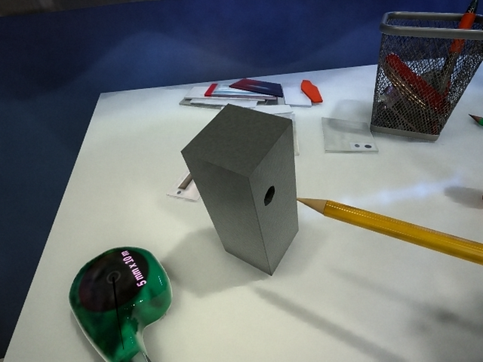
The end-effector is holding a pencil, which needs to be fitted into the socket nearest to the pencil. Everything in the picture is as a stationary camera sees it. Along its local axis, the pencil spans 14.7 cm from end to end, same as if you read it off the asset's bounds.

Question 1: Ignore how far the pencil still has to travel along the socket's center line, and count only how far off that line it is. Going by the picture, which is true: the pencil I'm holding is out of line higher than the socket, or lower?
higher
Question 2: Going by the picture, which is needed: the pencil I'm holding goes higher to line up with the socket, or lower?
lower
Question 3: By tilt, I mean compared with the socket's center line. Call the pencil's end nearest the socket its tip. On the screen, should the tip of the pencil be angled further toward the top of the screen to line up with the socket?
Yes
